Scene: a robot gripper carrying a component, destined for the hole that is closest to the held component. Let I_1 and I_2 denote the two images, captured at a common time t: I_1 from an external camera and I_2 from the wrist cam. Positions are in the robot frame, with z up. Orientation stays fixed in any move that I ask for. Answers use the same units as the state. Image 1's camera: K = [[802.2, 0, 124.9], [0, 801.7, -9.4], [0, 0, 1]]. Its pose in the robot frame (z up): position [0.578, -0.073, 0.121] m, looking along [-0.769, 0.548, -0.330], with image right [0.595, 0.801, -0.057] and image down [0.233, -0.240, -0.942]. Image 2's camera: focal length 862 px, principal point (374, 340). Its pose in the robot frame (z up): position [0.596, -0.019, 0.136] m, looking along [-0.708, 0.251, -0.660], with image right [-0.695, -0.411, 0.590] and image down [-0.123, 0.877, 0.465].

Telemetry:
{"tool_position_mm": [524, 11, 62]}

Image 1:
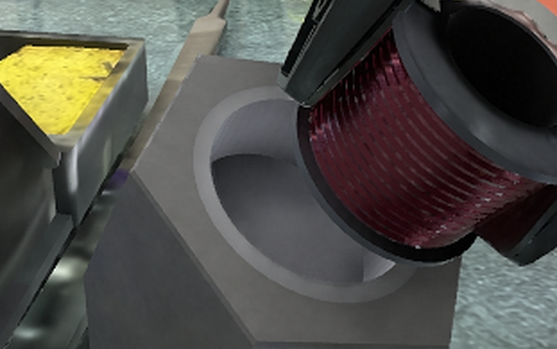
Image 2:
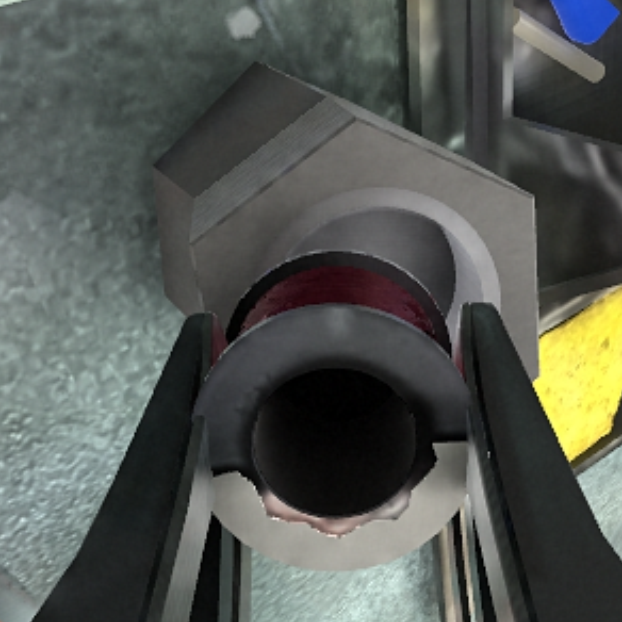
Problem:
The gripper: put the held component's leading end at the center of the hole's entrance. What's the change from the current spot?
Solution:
[-9, -5, -6]
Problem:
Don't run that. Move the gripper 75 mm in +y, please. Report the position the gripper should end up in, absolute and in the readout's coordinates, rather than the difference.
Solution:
[524, 86, 62]
